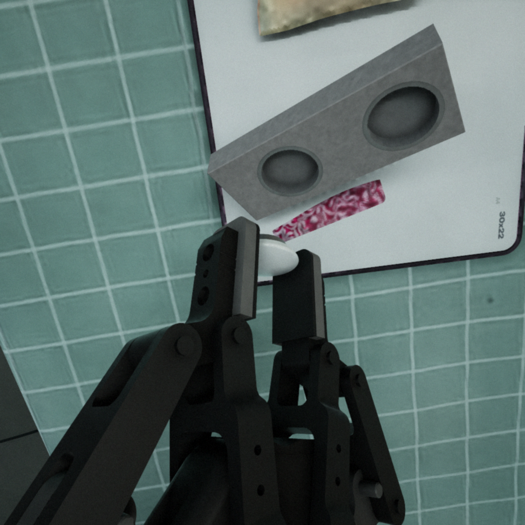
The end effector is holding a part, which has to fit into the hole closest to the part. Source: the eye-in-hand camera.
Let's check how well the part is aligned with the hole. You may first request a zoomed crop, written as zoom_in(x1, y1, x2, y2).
zoom_in(170, 120, 400, 350)
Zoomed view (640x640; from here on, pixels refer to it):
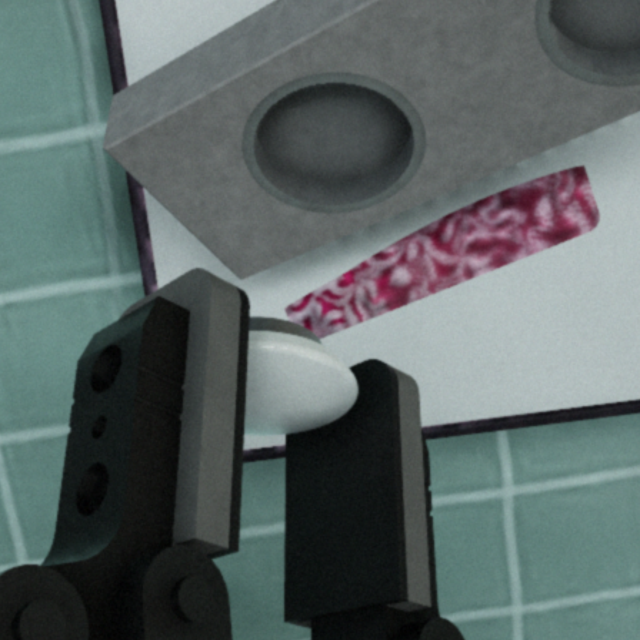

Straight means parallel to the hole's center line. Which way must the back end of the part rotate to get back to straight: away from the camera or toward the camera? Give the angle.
Toward the camera, 8°

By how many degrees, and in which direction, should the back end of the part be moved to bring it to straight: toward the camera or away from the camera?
8°, toward the camera

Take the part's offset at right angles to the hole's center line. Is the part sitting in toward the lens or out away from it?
in

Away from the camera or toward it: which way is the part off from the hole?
toward

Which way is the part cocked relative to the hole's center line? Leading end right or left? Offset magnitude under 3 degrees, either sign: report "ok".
ok

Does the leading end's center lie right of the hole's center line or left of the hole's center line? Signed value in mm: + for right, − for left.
-11.4

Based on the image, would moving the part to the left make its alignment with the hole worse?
Yes

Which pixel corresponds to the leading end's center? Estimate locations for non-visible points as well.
(258, 349)

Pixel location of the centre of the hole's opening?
(333, 148)

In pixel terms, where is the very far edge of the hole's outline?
(329, 205)

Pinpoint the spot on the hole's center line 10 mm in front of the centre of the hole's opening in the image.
(333, 185)

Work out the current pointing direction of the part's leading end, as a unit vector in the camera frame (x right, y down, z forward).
[0.02, -0.90, 0.43]

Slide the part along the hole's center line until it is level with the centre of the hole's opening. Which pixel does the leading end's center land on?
(272, 101)
